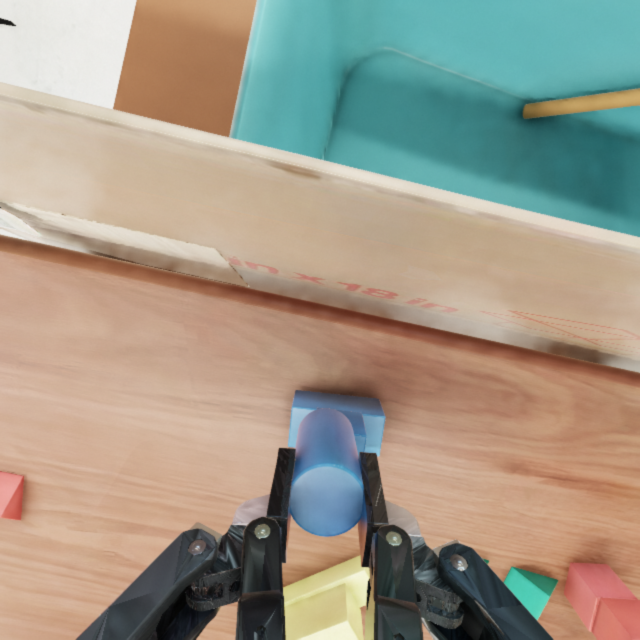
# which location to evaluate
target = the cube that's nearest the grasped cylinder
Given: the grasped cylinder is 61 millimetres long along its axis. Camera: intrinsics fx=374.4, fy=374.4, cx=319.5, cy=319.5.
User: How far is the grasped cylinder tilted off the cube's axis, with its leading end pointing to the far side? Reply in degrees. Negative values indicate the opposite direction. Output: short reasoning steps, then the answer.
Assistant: If it were straight, the grasped cylinder would be seen about 29° from end-on
It's seen about 23° from end-on
Its back end leans 29 - 23 = 6° to the near side, so its leading end points to the far side
So: 6
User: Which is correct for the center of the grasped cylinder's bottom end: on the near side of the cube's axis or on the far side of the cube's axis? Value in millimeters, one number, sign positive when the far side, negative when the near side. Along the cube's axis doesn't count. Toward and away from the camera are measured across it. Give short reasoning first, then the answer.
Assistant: Leading end at (325, 434), cube at (337, 457)
Gap along the axis ≈ 5.4 mm
Pushed straight on, it lands at (325, 429)
Its miss has a component of 28.0 px to the near side
Scale that way ≈ 1.64 px/mm
Offset = 28.0 / 1.64 = 17.1 mm
So: -17.1
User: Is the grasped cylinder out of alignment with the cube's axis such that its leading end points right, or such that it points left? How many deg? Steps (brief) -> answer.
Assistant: Leading end at (325, 434)
50 mm back along its center line: (326, 485)
If it were straight, that would be at (325, 495)
The difference has a component of 1.4 px right
At about 2.47 px/mm, that's 1.4 / 2.47 = 0.6 mm
Its back end leans asin(0.6 / 50) = 1° that way, so its leading end points left
So: left, 1°
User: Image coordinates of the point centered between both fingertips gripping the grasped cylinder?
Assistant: (326, 466)
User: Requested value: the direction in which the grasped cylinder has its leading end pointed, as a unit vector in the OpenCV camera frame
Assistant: [0.01, -0.11, 0.99]
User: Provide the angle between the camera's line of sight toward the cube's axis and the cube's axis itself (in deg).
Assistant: 32°
